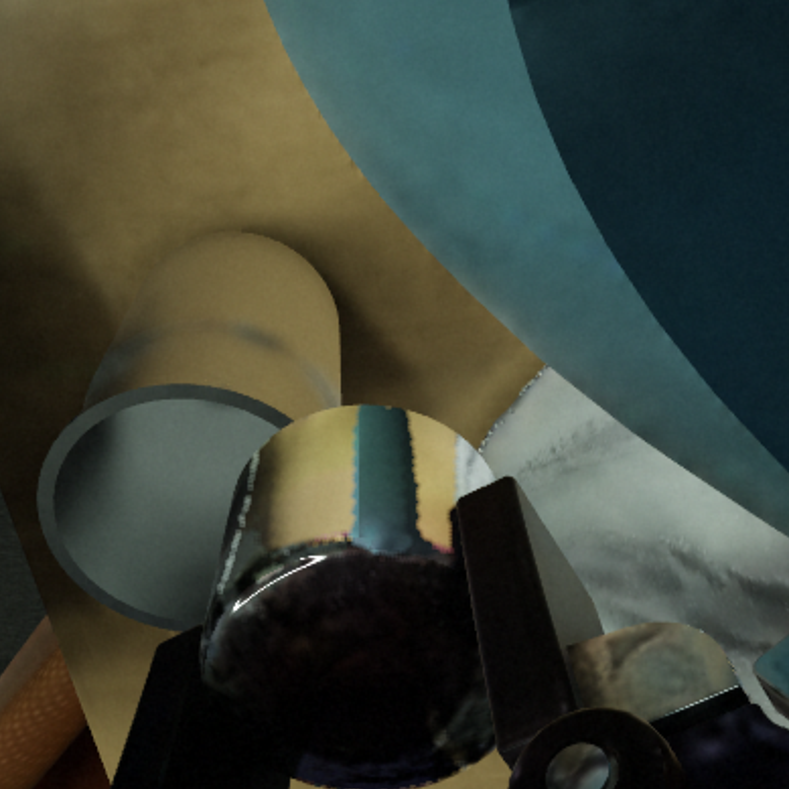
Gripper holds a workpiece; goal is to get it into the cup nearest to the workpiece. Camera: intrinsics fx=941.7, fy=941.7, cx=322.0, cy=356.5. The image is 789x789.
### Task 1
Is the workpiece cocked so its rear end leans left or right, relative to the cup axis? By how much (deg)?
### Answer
left, 2°
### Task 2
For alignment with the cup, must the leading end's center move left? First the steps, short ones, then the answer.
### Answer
Leading end at (366, 521), cup at (193, 516)
Gap along the axis ≈ 35.2 mm
Pushed straight in, it lands at (362, 392)
Its miss has a component of 153.1 px right
Scale that way ≈ 5.6 px/mm
Offset = 153.1 / 5.6 = 27.3 mm
Answer: yes
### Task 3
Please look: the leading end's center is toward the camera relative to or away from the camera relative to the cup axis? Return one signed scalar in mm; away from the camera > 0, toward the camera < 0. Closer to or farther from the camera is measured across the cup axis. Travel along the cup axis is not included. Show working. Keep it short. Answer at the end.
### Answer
Leading end at (366, 521), cup at (193, 516)
Gap along the axis ≈ 35.2 mm
Pushed straight in, it lands at (362, 392)
Its miss has a component of 143.0 px toward the camera
Scale that way ≈ 4.63 px/mm
Offset = 143.0 / 4.63 = 30.9 mm
Answer: -30.9
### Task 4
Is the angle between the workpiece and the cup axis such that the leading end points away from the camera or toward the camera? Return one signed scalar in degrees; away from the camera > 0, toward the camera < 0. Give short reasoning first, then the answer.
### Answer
If it were straight, the workpiece would be seen about 38° from end-on
It's seen about 36° from end-on
Its rear end leans 38 - 36 = 2° toward the camera, so its leading end points away from the camera
Answer: 2
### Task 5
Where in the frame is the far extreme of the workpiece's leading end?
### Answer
(347, 625)
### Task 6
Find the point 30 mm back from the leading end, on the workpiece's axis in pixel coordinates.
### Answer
(363, 683)
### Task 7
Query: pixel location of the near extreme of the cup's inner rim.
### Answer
(202, 398)
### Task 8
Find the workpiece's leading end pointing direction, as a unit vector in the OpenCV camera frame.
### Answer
[0.05, -0.43, 0.90]
